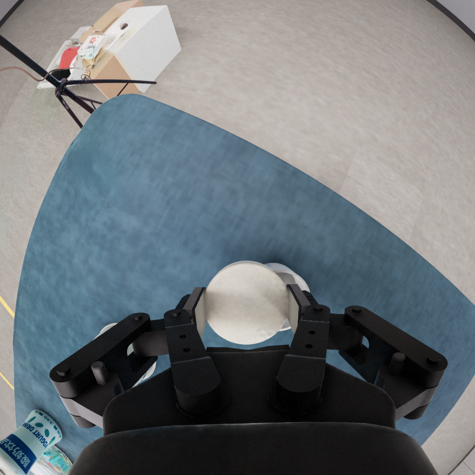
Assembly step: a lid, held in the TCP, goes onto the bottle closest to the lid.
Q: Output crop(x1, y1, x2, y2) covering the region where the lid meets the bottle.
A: crop(150, 220, 350, 420)
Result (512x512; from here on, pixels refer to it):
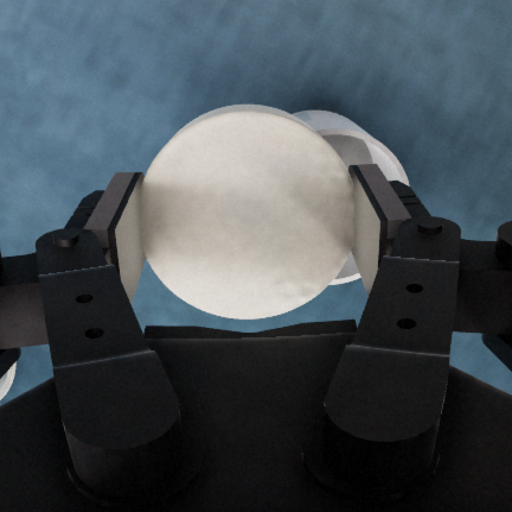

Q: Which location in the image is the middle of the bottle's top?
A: (332, 209)

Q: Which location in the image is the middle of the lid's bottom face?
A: (246, 200)

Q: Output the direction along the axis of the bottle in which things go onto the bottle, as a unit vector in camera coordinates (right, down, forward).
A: [0.01, -0.01, 1.00]

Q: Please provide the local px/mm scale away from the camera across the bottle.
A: 3.2

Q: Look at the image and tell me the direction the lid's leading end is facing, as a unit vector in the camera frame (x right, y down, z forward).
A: [0.03, -0.03, 1.00]

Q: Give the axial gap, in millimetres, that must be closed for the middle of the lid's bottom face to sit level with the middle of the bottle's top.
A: 10.4 mm

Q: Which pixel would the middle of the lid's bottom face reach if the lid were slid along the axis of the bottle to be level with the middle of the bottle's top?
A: (245, 190)

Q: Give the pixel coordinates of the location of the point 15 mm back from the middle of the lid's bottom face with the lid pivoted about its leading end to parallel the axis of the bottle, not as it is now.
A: (248, 215)

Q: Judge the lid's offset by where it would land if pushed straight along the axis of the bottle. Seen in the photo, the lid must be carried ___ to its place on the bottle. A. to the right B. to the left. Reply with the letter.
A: A

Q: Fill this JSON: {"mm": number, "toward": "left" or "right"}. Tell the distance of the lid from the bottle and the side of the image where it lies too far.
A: {"mm": 21.9, "toward": "left"}

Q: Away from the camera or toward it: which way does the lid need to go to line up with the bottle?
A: away

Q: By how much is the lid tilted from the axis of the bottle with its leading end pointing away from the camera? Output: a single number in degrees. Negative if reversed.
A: -1
